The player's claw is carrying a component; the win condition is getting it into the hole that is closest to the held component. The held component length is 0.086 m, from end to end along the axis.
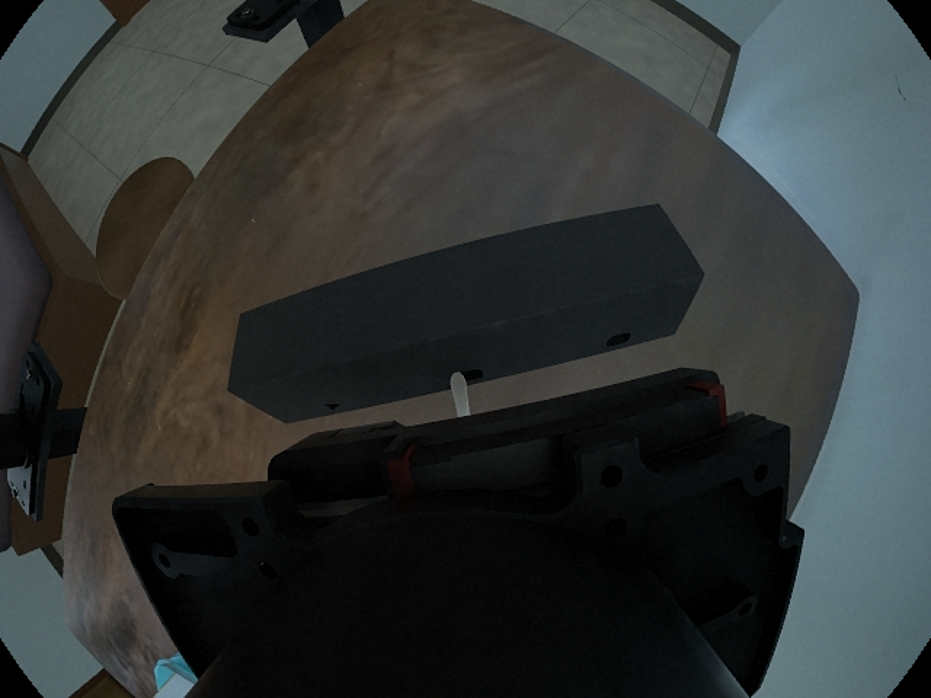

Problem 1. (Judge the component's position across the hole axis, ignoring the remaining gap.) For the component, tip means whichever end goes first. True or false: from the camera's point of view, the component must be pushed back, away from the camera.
True
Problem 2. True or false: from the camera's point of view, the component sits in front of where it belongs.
True
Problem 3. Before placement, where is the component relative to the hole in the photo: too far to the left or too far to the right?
It's too far to the left.
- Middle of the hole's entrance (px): [470, 375]
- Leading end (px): [456, 373]
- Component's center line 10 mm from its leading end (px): [460, 395]
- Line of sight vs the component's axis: 60°
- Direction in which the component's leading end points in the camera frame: [-0.16, -0.81, 0.56]
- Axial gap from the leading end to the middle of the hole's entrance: 3.3 mm
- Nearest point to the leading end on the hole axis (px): [471, 382]
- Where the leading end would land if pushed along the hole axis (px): [455, 366]
